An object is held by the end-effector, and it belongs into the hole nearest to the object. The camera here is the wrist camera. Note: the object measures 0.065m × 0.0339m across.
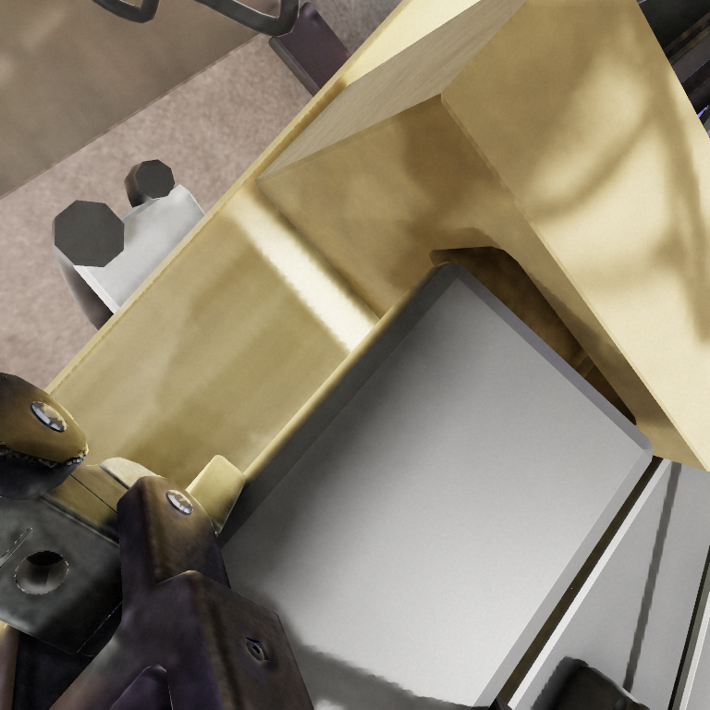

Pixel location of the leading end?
(526, 360)
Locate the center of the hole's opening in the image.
(531, 338)
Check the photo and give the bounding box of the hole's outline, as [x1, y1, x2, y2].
[422, 245, 644, 429]
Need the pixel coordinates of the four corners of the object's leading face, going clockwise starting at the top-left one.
(411, 291), (456, 251), (663, 443), (583, 449)
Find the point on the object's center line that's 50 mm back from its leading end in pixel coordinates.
(398, 525)
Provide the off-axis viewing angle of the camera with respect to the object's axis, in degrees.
64.2 degrees
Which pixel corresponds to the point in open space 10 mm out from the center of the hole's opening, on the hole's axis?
(509, 367)
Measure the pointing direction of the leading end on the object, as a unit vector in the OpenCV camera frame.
[0.64, -0.72, 0.29]
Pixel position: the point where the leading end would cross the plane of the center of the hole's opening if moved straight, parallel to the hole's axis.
(551, 328)
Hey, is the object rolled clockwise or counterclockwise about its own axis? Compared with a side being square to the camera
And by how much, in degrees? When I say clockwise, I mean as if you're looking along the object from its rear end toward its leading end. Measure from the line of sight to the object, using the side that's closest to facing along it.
clockwise, 15.4 degrees
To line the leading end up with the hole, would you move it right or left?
left
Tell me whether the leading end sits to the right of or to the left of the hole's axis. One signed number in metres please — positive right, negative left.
0.0024
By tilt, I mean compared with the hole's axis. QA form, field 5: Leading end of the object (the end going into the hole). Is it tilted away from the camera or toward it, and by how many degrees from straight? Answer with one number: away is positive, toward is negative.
4.5°
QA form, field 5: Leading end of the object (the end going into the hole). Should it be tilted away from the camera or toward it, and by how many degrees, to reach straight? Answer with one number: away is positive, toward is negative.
-4.5°
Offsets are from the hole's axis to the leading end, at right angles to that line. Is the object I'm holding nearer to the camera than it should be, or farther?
It's nearer than it should be.
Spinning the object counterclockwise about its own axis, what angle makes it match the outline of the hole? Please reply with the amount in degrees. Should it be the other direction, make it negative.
-20.8
